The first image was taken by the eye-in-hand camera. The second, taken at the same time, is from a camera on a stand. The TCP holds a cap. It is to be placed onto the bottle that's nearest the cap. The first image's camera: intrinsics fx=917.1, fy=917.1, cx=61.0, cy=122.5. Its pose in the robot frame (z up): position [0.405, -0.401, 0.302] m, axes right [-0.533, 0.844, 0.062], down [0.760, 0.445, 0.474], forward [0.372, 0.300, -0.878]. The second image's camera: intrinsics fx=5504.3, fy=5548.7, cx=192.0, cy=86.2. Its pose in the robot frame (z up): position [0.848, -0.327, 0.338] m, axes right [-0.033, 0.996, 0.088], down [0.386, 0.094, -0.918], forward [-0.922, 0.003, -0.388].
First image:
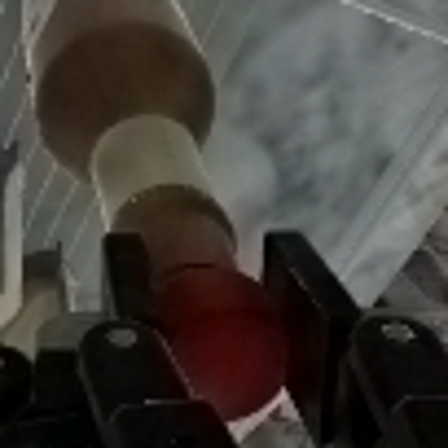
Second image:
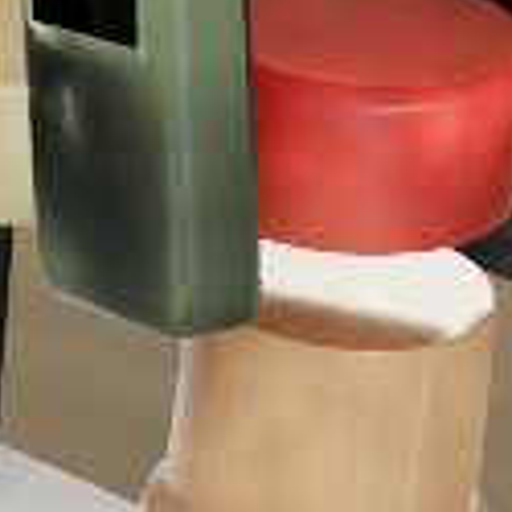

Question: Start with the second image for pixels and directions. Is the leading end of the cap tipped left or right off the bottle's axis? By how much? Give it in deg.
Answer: Right, 2.8°
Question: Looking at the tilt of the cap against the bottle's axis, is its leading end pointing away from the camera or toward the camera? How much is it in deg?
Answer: Toward, 0.1°
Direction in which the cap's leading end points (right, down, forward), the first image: [-0.02, -0.45, 0.89]
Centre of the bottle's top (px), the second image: [344, 282]
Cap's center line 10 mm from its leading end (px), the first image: [215, 362]
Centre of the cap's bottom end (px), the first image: [206, 324]
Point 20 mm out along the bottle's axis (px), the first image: [212, 390]
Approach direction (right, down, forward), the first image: [-0.06, -0.47, 0.88]
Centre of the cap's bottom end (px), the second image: [351, 185]
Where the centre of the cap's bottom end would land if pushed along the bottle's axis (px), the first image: [199, 301]
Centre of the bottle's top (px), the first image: [190, 312]
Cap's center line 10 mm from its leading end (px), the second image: [358, 57]
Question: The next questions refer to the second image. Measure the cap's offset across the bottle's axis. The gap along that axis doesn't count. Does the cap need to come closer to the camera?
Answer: Yes.
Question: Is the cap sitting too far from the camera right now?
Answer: Yes
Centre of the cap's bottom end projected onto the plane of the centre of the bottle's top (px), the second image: [343, 265]
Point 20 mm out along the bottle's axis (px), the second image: [371, 27]
